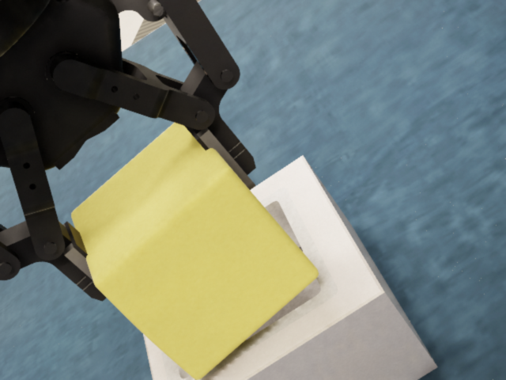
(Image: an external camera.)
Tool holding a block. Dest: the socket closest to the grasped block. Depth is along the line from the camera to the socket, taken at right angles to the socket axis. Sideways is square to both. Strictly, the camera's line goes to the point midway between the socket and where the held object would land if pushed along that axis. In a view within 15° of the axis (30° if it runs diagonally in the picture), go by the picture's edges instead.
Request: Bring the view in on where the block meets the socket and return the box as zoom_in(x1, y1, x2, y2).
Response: zoom_in(150, 70, 460, 380)
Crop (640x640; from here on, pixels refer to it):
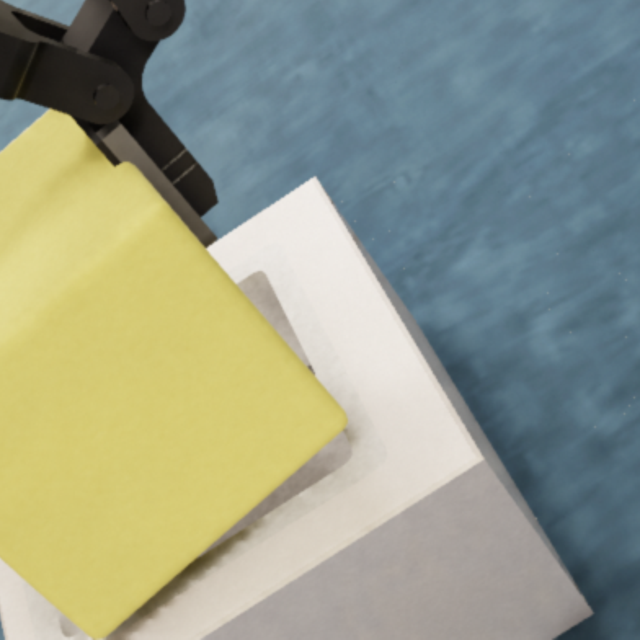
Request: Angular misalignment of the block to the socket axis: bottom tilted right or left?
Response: Right
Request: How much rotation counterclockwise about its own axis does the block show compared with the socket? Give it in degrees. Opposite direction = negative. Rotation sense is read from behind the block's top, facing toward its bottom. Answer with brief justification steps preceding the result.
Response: Across its bottom, its midline runs from (57, 562) to (291, 354)
Matched to the socket, that would run from (52, 546) to (300, 367)
So it's rolled about 10° counterclockwise
Final answer: 10
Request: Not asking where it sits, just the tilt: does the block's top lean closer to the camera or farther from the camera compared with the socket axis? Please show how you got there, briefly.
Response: Bottom at (174, 458)
50 mm back along its center line: (36, 317)
If it were straight, that would be at (51, 318)
The difference has a component of 11.9 px farther from the camera
At about 2.61 px/mm, that's 11.9 / 2.61 = 4.6 mm
Its top leans asin(4.6 / 50) = 5° that way, so its bottom points closer to the camera
Final answer: Farther
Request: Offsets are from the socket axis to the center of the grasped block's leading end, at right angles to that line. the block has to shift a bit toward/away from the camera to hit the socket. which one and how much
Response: away, 11.4 mm
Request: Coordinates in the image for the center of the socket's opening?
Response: (169, 442)
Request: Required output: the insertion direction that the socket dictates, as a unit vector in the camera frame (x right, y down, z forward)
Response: [0.50, 0.65, 0.57]
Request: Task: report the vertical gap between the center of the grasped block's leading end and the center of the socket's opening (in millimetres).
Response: 4.9 mm
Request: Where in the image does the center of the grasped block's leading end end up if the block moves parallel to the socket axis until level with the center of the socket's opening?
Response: (185, 470)
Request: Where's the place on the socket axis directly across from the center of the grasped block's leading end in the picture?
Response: (158, 430)
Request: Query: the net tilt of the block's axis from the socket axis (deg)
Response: 6 deg
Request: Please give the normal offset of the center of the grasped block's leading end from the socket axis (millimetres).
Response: 11.5 mm
